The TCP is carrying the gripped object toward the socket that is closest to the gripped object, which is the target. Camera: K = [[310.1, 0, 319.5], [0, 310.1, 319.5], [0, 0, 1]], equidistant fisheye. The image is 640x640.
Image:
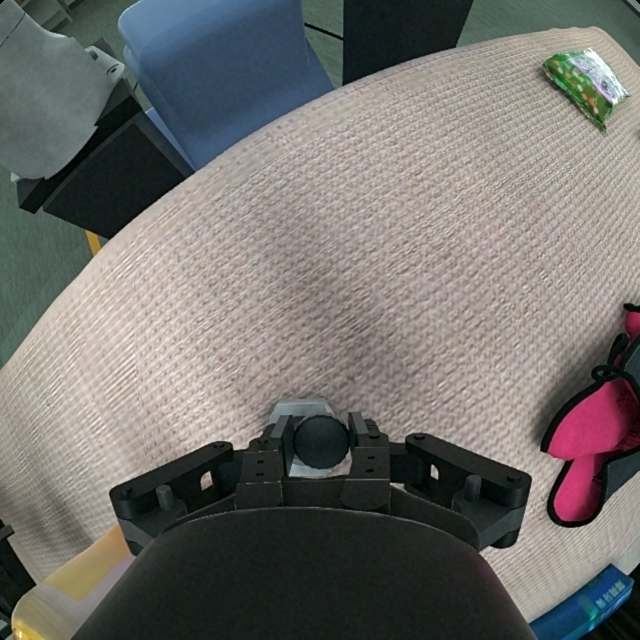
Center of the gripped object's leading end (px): [322, 437]
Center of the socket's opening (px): [302, 441]
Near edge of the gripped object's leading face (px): [327, 411]
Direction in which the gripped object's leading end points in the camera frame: [0.03, 0.17, 0.99]
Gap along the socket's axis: 16.8 mm
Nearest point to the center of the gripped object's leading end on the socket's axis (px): [299, 450]
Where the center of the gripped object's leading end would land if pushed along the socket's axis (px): [323, 429]
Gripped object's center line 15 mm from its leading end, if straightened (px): [321, 446]
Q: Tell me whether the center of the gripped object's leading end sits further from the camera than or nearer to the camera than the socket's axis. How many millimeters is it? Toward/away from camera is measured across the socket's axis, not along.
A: Nearer, 11.3 mm
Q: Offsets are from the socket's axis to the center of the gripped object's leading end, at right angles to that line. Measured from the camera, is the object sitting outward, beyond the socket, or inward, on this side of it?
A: Inward
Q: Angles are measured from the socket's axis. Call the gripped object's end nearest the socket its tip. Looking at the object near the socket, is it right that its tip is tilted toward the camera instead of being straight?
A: No
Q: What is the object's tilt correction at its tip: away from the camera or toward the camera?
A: The tip needs 6.9° toward the camera.
